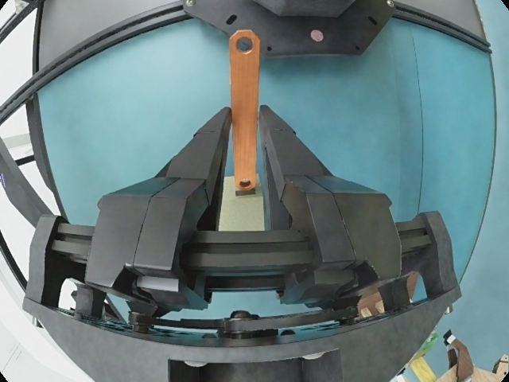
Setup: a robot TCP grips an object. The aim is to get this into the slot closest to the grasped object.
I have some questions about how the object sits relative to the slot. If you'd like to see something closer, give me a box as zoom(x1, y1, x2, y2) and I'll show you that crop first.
zoom(190, 120, 290, 220)
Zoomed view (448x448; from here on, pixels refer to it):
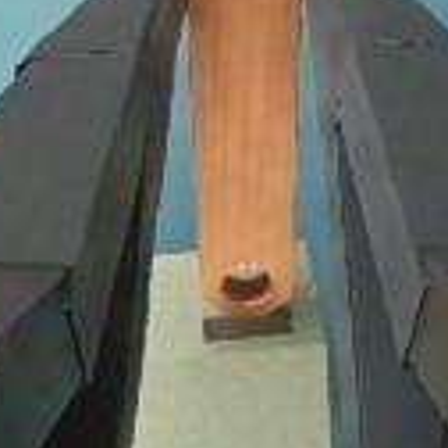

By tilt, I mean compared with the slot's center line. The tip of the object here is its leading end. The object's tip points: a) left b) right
a

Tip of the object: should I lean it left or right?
Right.

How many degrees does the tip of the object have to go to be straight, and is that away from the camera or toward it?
10.8°, toward the camera

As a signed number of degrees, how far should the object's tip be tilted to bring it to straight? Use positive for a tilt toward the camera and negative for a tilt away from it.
+10.8°

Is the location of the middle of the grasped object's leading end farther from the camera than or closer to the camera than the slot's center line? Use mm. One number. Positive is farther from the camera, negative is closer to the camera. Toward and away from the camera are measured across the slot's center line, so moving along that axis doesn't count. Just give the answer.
+2.6

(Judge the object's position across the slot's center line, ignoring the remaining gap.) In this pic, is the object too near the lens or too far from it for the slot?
Too far
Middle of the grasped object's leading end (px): (246, 303)
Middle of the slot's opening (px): (248, 325)
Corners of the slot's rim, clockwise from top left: (202, 317), (291, 308), (295, 333), (203, 343)
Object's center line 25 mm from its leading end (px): (245, 183)
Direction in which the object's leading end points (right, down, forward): [-0.02, 0.67, 0.74]
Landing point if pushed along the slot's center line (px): (247, 315)
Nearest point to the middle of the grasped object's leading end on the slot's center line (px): (247, 313)
